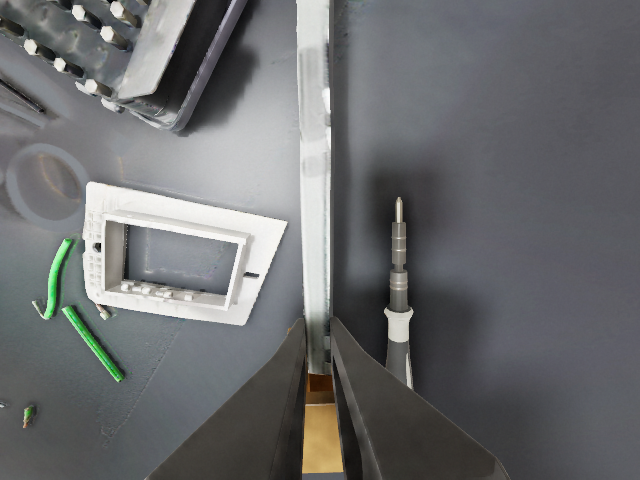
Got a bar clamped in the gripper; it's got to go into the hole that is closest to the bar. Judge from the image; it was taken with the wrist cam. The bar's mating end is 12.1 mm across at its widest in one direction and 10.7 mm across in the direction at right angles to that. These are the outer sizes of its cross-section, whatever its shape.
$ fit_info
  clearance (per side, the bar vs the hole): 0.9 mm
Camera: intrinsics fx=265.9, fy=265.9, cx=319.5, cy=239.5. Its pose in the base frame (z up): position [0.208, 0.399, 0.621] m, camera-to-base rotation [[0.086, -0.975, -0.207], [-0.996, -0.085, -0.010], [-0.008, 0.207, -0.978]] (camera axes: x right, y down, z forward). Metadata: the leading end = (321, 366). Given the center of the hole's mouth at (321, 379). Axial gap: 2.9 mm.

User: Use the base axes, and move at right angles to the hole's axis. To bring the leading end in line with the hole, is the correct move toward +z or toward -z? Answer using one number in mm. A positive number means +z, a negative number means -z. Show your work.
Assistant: Move to the right ≈ 0.0 mm, along [0.13, -0.99, -0.03]
Move further from the camera ≈ -4.3 mm, along [0.00, 0.03, -1.00]
z: 0.0 × -0.03 + -4.3 × -1.0 = 4.3 mm
Answer: 4.3

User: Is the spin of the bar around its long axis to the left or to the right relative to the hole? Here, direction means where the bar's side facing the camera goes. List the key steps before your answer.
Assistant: Across its leading end, its midline runs from (310, 365) to (332, 367)
Matched to the hole, that would run from (309, 367) to (332, 366)
So it's rolled about 9° to the left
Answer: left

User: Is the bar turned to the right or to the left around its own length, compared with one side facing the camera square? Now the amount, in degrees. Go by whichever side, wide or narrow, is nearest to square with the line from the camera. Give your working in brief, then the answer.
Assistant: Across its leading end, its midline runs from (310, 365) to (332, 367)
Square to the camera, that would run from (309, 367) to (332, 366)
So it's rolled about 10° to the left
Answer: 10 degrees left

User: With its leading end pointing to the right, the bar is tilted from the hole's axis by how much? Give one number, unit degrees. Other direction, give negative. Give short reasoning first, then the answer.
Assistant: Leading end at (321, 366)
50 mm back along its center line: (318, 259)
If it were straight, that would be at (316, 260)
The difference has a component of 2.0 px to the right
At about 2.42 px/mm, that's 2.0 / 2.42 = 0.8 mm
Its back end leans asin(0.8 / 50) = 1° that way, so its leading end points to the left
Answer: -1

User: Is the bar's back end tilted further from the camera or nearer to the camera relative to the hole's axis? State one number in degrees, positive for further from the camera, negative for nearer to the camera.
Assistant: 0

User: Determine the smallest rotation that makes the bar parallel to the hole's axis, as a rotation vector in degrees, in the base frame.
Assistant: [0, 0, 1]

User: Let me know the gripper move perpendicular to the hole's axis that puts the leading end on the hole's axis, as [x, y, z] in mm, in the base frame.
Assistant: [0.0, -0.2, 4.3]

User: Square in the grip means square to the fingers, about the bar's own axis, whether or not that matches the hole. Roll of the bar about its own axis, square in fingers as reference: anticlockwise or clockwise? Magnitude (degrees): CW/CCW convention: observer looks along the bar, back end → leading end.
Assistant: 11 degrees clockwise

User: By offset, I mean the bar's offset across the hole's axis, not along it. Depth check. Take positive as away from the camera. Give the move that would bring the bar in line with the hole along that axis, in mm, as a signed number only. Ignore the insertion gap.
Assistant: -4.3

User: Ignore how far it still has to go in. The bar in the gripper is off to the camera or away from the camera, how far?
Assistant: Away from the camera, 4.3 mm.

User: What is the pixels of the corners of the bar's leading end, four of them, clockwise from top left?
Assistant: (312, 357), (334, 359), (331, 377), (307, 375)

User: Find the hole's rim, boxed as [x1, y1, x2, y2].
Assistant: [306, 368, 337, 391]

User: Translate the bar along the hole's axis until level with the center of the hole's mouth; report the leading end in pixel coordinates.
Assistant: (321, 372)
